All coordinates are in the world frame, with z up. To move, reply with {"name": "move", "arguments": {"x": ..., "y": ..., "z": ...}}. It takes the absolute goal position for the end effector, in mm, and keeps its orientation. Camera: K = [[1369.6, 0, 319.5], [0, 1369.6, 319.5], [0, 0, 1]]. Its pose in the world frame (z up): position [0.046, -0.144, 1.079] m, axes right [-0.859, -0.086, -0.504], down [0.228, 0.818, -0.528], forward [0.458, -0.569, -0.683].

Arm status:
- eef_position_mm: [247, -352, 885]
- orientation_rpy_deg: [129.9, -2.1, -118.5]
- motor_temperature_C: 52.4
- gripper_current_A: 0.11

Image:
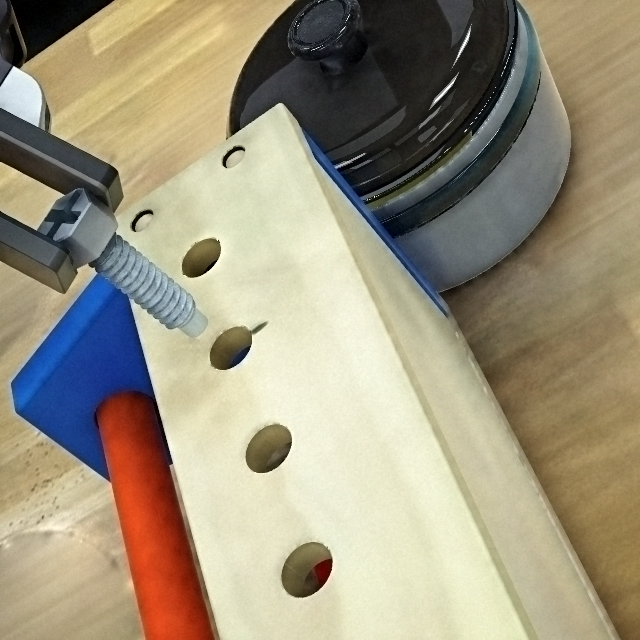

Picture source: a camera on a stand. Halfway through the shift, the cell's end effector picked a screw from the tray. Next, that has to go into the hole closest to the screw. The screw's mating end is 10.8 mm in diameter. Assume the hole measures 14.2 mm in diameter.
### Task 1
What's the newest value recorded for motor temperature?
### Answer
52.4 C
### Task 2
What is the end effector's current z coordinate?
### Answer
885 mm
